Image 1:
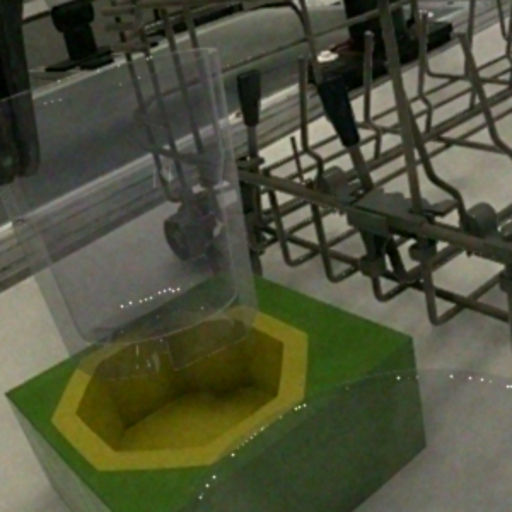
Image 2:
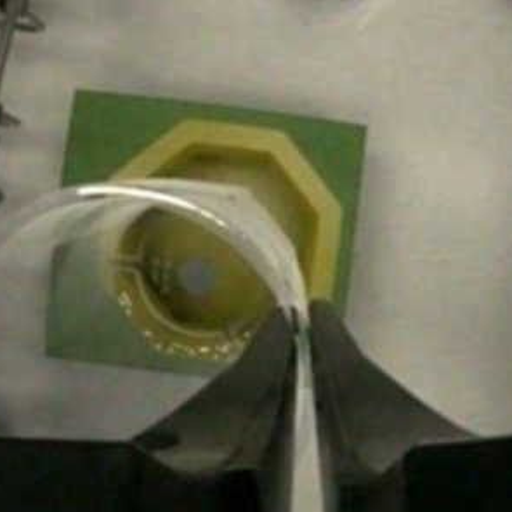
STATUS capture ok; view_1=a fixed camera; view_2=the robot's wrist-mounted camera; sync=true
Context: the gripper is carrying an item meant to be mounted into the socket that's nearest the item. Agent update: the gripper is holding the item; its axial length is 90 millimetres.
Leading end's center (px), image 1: (167, 340)
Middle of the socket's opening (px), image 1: (180, 379)
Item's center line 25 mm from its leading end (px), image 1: (146, 271)
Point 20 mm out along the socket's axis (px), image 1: (163, 330)
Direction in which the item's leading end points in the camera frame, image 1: [0.25, 0.96, 0.11]
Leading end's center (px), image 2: (201, 271)
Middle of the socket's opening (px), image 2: (219, 242)
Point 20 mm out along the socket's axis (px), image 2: (218, 243)
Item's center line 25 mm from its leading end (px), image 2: (185, 293)
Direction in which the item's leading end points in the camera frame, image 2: [0.03, -0.22, 0.97]
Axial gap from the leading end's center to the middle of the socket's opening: 9.1 mm
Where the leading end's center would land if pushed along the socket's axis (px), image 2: (202, 270)
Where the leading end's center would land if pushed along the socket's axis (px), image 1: (174, 361)
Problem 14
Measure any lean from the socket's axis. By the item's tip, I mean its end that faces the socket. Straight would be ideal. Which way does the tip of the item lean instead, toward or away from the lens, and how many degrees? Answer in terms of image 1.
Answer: Toward the lens, 14°
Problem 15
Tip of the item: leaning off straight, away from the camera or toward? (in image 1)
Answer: Toward
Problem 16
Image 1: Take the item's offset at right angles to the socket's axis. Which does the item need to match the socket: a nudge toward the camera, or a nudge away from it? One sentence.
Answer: It needs a nudge toward the camera.
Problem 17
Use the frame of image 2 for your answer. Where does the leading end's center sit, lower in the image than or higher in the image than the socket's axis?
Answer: Lower
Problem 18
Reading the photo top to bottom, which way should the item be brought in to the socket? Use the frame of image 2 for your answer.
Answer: Toward the top
